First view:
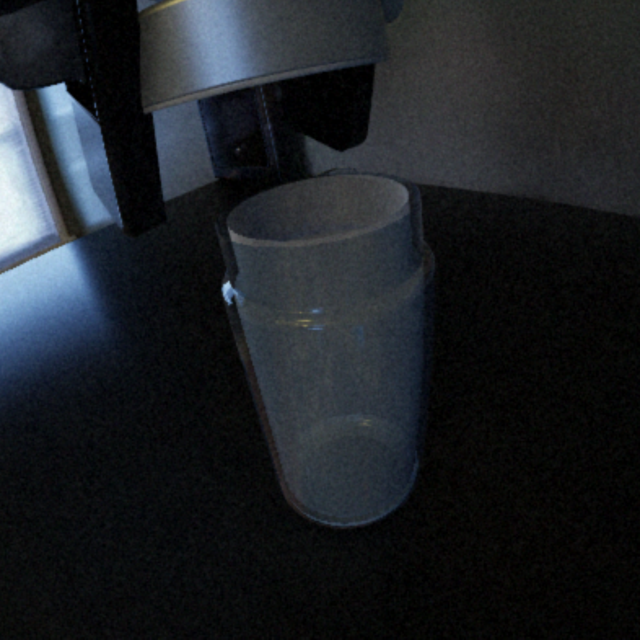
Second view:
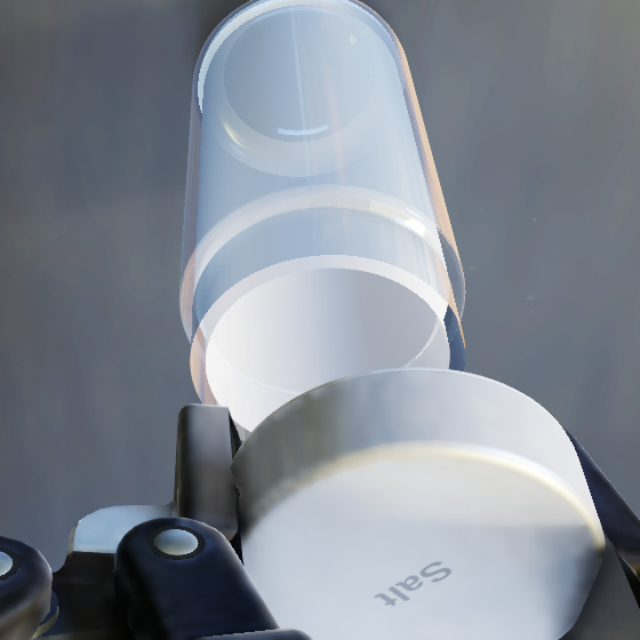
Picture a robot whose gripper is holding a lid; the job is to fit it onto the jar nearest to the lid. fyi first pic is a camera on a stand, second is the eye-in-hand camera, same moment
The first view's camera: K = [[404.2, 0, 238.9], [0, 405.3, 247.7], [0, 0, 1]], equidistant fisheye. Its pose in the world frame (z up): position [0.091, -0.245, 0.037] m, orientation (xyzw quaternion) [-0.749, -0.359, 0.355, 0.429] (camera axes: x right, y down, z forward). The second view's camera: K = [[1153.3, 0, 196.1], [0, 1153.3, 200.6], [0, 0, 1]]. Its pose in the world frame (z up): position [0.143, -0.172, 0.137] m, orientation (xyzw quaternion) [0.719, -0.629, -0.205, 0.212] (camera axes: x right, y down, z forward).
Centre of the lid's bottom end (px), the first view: (257, 83)
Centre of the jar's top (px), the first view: (325, 255)
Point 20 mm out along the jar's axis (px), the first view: (308, 157)
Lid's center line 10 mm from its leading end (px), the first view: (243, 26)
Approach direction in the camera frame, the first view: [0.22, 0.90, 0.38]
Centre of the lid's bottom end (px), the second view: (399, 495)
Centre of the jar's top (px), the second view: (322, 313)
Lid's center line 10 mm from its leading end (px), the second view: (410, 560)
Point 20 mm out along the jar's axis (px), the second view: (331, 407)
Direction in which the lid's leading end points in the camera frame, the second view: [0.02, -0.57, 0.82]
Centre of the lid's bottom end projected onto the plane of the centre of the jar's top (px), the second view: (372, 317)
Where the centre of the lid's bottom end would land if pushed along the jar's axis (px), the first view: (296, 271)
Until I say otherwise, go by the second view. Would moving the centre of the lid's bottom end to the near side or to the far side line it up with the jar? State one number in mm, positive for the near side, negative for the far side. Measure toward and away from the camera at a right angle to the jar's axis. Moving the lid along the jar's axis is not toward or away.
+1.8
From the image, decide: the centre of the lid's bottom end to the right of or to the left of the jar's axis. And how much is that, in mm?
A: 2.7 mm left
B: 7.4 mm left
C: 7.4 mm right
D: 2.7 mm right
C
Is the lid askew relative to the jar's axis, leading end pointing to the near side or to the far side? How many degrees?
0°
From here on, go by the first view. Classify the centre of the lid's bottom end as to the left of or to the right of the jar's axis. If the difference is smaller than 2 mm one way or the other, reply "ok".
Left
